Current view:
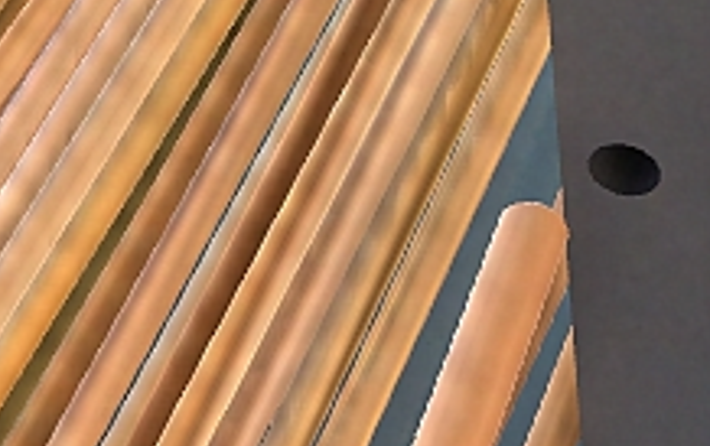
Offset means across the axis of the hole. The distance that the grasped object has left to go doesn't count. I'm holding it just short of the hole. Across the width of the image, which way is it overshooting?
To the left.
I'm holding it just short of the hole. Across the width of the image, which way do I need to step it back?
To the right.
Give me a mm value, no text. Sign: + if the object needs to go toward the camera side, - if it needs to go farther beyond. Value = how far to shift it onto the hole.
-2.5
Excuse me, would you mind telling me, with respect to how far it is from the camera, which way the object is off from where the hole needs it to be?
Too near the camera
